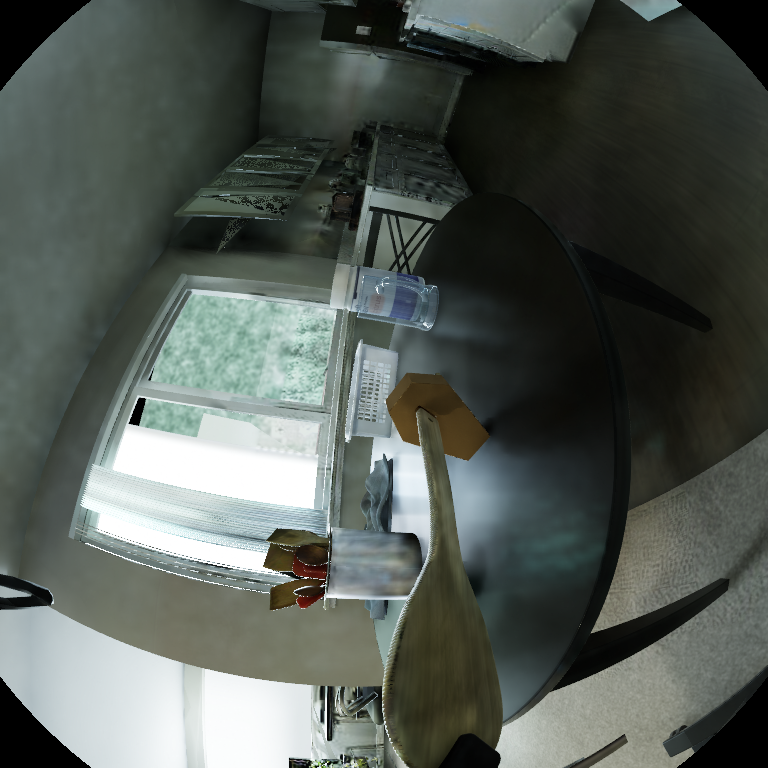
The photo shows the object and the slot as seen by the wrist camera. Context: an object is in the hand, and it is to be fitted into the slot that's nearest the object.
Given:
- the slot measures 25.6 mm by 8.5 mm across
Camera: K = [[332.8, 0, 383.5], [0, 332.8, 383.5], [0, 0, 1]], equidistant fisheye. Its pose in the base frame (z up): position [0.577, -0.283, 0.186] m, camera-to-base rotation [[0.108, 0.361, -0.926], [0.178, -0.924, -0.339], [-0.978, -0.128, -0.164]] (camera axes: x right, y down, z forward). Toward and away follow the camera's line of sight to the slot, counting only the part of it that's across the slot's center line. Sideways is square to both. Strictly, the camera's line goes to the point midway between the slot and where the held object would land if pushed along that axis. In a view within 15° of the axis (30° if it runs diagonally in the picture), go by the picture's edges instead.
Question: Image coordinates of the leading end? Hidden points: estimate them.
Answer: [427, 415]

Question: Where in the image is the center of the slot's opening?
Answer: [425, 414]

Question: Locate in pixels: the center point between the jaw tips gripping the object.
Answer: [471, 747]

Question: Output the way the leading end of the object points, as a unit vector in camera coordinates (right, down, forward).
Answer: [0.07, -0.31, 0.95]

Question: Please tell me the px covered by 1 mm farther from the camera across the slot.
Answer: 0.8

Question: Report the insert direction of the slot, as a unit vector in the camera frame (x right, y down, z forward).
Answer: [-0.11, -0.36, 0.93]

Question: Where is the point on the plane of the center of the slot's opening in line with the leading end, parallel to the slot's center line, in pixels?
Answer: [425, 412]

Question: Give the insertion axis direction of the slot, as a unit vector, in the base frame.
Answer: [-1.00, 0.00, 0.00]

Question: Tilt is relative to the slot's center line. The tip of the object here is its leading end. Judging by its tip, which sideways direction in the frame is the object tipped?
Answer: Right

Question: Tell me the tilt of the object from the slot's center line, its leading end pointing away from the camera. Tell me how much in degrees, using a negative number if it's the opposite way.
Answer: 8

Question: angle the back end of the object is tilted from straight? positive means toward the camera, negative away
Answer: +8°

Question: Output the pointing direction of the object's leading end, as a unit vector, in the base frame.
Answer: [-0.98, -0.02, -0.19]
